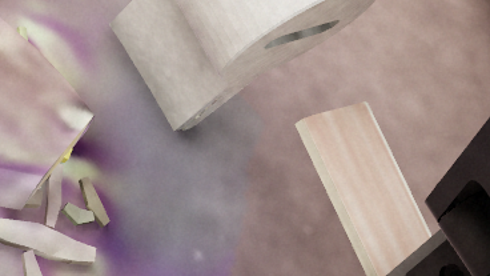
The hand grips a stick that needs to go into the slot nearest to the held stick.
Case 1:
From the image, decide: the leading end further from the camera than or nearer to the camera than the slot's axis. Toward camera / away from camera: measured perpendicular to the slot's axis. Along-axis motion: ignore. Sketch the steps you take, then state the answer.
Leading end at (331, 112), slot at (302, 34)
Gap along the axis ≈ 18.8 mm
Pushed straight in, it lands at (291, 43)
Its miss has a component of 2.6 px further from the camera
Scale that way ≈ 0.87 px/mm
Offset = 2.6 / 0.87 = 3.0 mm
=> Further

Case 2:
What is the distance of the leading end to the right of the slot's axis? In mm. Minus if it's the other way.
-3.3

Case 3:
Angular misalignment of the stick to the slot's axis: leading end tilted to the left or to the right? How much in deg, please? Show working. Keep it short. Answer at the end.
Leading end at (331, 112)
30 mm back along its center line: (388, 230)
If it were straight, that would be at (397, 225)
The difference has a component of 10.4 px to the left
At about 4.39 px/mm, that's 10.4 / 4.39 = 2.4 mm
Its back end leans asin(2.4 / 30) = 5° that way, so its leading end points to the right
=> 5° right

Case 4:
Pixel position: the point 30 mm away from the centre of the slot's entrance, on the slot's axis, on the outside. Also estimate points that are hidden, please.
(367, 145)

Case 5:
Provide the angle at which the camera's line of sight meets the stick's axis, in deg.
81

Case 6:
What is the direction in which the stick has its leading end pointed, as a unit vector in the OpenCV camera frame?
[-0.42, -0.89, 0.16]

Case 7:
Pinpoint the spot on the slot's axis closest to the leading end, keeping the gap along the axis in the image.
(343, 103)
